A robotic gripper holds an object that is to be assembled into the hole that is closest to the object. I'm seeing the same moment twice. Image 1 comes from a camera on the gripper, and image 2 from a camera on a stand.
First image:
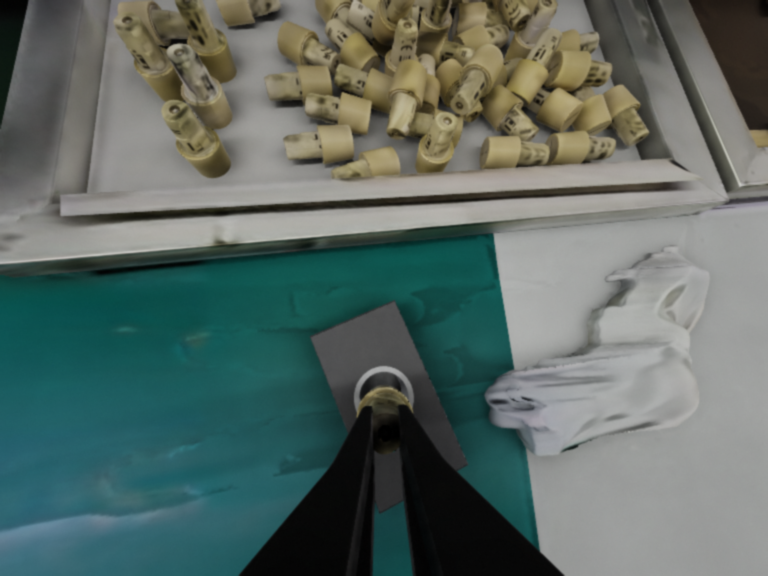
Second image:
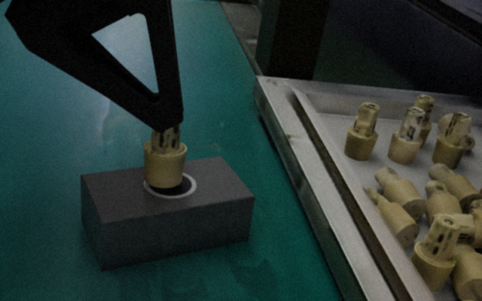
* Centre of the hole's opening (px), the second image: (170,183)
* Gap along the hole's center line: 2.2 mm
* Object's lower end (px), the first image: (384,407)
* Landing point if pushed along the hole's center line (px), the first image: (384,406)
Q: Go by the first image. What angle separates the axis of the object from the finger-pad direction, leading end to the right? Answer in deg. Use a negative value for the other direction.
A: 0
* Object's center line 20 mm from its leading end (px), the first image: (385,417)
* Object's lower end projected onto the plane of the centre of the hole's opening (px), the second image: (162,183)
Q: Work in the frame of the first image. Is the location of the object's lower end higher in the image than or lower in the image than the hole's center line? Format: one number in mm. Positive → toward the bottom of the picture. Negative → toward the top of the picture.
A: +4.0
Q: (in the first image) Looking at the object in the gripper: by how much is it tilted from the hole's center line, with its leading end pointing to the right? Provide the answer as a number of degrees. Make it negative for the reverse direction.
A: +5
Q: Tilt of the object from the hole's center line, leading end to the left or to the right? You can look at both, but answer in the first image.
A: Right
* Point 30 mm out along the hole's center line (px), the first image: (391,411)
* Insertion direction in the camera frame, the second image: [-0.12, 0.87, 0.48]
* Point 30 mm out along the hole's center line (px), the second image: (173,134)
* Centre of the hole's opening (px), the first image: (384,397)
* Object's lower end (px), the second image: (163,179)
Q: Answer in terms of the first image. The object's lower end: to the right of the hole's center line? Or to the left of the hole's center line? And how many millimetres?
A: 0.1 mm right
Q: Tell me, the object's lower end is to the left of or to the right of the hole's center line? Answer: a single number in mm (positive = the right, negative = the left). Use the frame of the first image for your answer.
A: +0.1
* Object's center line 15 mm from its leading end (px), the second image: (164,154)
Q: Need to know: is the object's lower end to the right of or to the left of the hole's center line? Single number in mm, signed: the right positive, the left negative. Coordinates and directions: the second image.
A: -4.0
